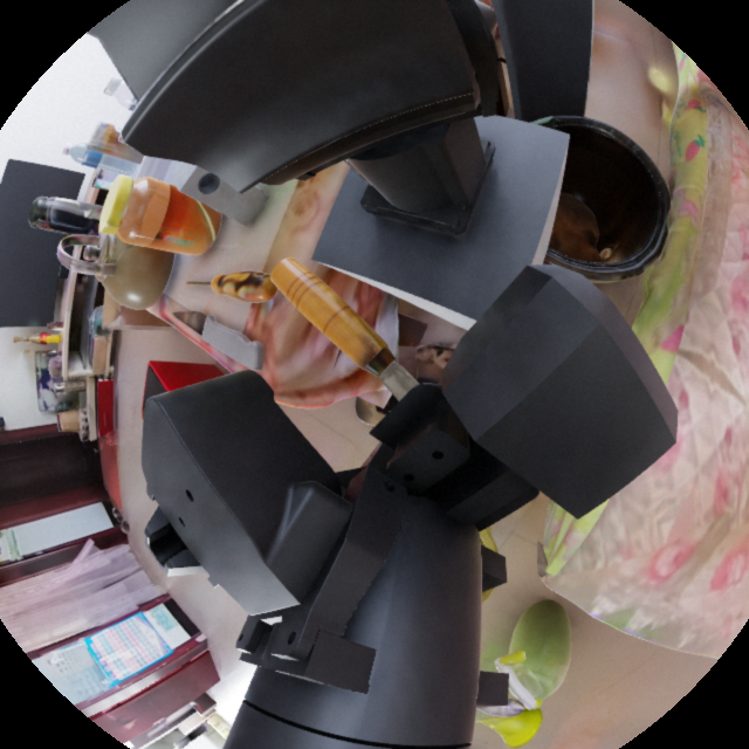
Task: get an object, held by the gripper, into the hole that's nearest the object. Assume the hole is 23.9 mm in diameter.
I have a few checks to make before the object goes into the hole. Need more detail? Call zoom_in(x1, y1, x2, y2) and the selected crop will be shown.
zoom_in(140, 90, 420, 370)
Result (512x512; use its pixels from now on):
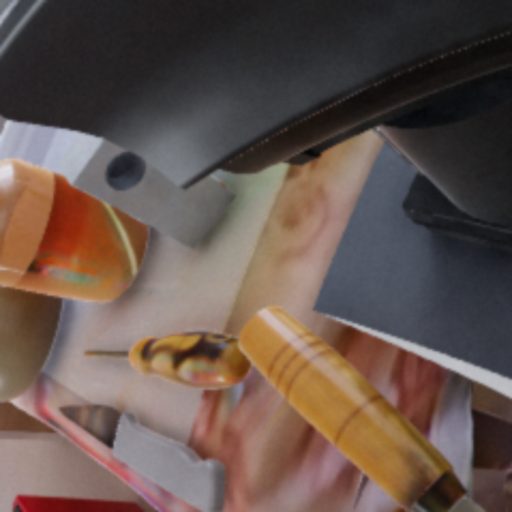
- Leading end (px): (261, 329)
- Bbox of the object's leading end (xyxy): [238, 305, 284, 353]

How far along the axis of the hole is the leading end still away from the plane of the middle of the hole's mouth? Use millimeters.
Unclear from this far: about 137 to 172 mm. A closer look would settle it.
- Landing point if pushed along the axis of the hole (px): (119, 169)
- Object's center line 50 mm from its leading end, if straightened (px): (341, 419)

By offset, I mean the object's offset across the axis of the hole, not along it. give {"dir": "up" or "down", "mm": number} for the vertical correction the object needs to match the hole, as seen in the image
{"dir": "down", "mm": 3}

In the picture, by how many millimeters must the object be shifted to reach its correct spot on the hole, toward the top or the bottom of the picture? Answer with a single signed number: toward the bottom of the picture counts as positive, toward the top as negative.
+3 mm

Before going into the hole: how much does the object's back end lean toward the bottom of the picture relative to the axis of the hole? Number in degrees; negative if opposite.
8

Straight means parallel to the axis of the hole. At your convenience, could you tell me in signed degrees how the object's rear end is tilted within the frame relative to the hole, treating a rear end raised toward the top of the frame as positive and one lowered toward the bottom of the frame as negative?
-8°

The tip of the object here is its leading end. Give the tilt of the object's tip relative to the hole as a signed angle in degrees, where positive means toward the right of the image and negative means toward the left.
-6°
